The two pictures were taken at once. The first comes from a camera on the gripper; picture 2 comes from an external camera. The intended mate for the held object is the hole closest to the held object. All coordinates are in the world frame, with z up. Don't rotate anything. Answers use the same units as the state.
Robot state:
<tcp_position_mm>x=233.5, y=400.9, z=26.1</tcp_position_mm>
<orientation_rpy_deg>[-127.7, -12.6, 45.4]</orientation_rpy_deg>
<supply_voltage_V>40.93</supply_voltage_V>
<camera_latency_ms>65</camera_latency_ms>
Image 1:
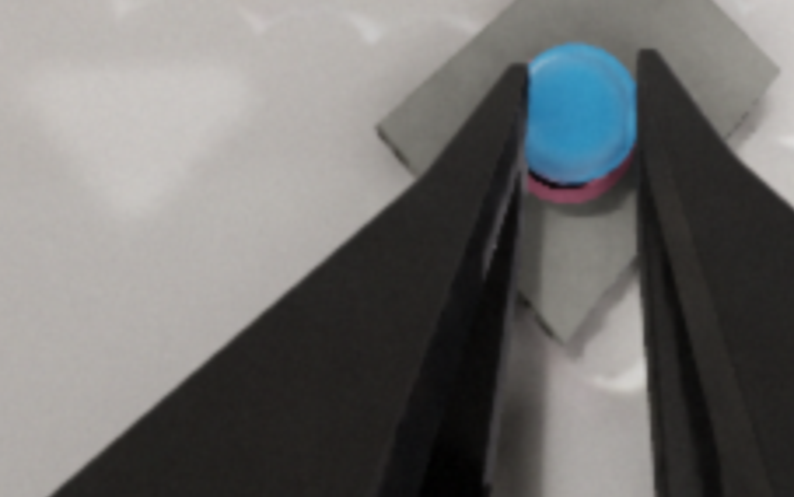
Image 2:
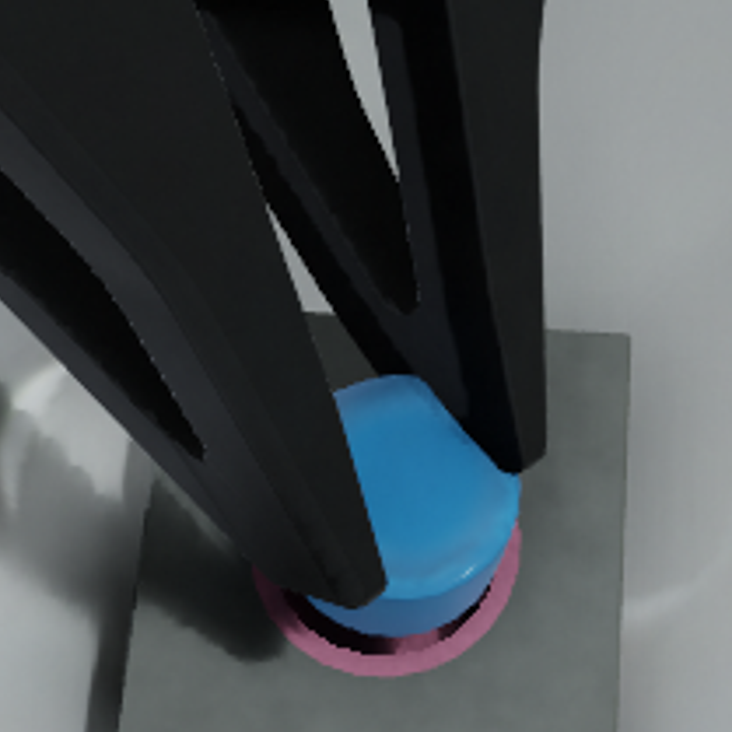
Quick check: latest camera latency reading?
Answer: 65 ms

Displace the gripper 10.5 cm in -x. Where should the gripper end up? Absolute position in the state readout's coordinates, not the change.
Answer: x=128.5, y=400.9, z=26.1
